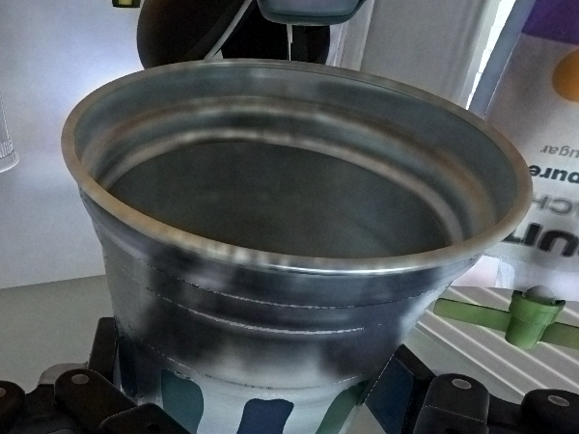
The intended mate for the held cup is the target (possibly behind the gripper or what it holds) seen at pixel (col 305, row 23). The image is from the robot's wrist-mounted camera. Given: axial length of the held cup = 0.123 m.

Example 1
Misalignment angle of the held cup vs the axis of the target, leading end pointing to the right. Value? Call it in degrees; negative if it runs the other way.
3
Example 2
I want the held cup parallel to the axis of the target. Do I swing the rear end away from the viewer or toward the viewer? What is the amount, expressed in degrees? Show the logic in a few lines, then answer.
Leading end at (285, 127)
50 mm back along its center line: (249, 300)
If it were straight, that would be at (255, 323)
The difference has a component of 18.4 px away from the viewer
At about 1.83 px/mm, that's 18.4 / 1.83 = 10.1 mm
Its rear end leans asin(10.1 / 50) = 12° that way, so its leading end points toward the viewer
So: toward, 12°
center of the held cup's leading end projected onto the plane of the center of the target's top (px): (301, 23)
